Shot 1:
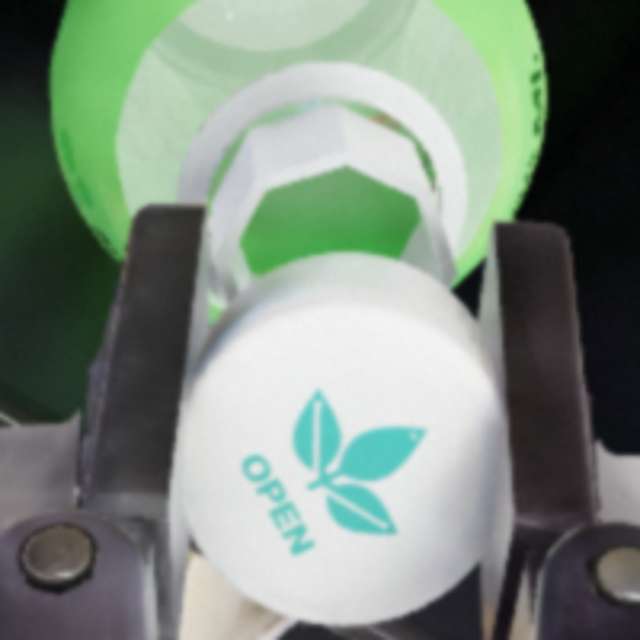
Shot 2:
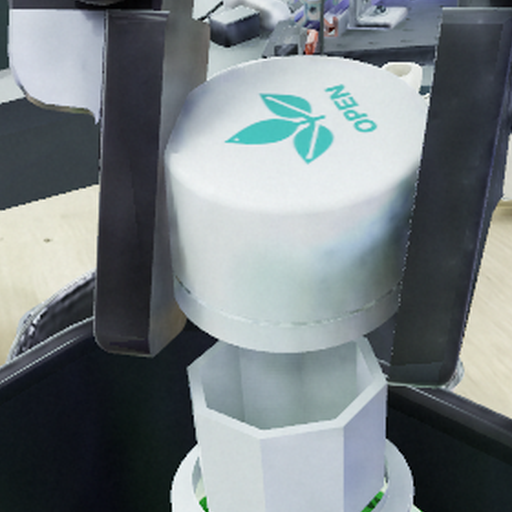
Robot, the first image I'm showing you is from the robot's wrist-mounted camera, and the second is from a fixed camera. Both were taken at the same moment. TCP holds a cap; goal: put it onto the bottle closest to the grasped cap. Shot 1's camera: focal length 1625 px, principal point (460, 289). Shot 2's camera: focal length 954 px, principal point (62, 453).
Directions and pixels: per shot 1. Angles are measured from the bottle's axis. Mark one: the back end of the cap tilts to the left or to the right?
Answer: left
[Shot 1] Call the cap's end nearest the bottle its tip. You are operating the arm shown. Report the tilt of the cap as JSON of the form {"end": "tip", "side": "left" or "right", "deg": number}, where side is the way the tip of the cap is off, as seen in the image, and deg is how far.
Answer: {"end": "tip", "side": "right", "deg": 3}
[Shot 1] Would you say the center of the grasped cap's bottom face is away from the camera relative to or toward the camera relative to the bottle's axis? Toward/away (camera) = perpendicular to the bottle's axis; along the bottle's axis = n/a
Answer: away
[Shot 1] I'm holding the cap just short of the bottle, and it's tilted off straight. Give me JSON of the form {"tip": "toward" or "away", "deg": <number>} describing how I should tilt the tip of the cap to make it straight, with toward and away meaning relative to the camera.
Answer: {"tip": "toward", "deg": 10}
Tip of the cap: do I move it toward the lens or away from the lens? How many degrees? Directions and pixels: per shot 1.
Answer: Toward the lens, 10°
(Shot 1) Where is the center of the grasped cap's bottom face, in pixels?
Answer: (345, 399)
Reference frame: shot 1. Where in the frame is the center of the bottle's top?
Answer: (337, 267)
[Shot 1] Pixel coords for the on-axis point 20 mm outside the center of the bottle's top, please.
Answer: (354, 348)
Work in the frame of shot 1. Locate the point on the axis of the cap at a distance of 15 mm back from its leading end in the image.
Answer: (345, 448)
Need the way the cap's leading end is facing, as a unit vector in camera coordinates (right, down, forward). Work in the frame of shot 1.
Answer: [-0.07, -0.23, 0.97]
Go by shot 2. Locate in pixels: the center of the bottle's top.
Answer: (282, 374)
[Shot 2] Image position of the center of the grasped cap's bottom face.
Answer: (289, 270)
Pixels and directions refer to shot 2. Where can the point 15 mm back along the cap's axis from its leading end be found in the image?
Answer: (292, 168)
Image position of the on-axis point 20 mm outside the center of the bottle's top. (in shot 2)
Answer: (274, 230)
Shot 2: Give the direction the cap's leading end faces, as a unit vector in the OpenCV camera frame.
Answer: [0.16, 0.63, 0.76]
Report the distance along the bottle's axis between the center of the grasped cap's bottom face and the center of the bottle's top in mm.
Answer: 8.4 mm
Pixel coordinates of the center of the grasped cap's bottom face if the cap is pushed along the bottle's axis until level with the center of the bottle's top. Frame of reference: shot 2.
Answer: (291, 325)
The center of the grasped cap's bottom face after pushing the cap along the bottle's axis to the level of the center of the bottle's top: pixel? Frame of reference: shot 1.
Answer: (338, 363)
